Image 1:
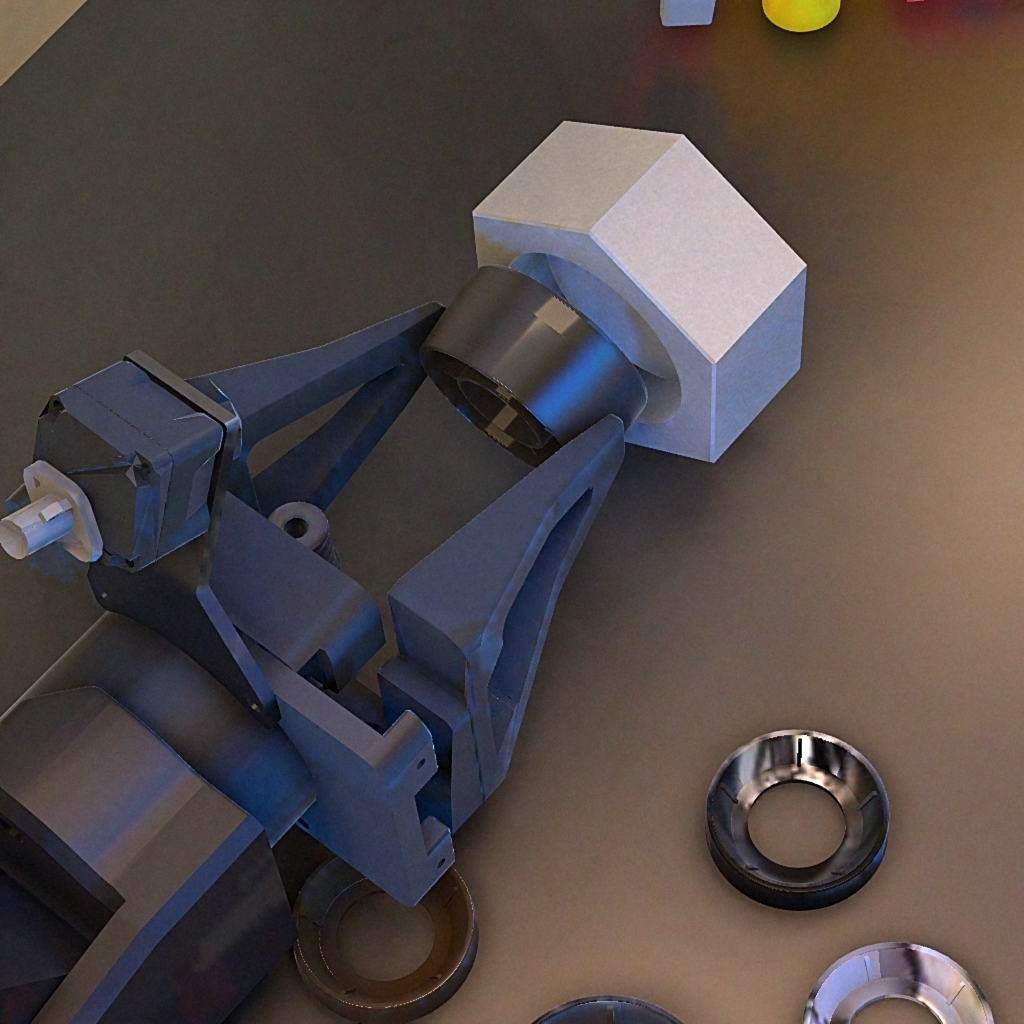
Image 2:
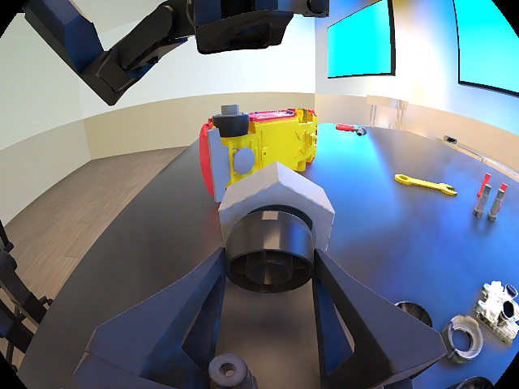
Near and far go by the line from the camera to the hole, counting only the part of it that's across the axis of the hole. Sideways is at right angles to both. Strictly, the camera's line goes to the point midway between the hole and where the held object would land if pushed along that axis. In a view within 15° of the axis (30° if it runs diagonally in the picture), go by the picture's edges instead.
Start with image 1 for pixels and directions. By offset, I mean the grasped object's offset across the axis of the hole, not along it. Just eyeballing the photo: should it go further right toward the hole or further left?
It should go further right.

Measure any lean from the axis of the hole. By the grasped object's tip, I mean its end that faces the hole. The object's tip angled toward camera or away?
toward

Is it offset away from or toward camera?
Toward

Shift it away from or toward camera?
Away

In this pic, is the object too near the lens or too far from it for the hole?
Too near
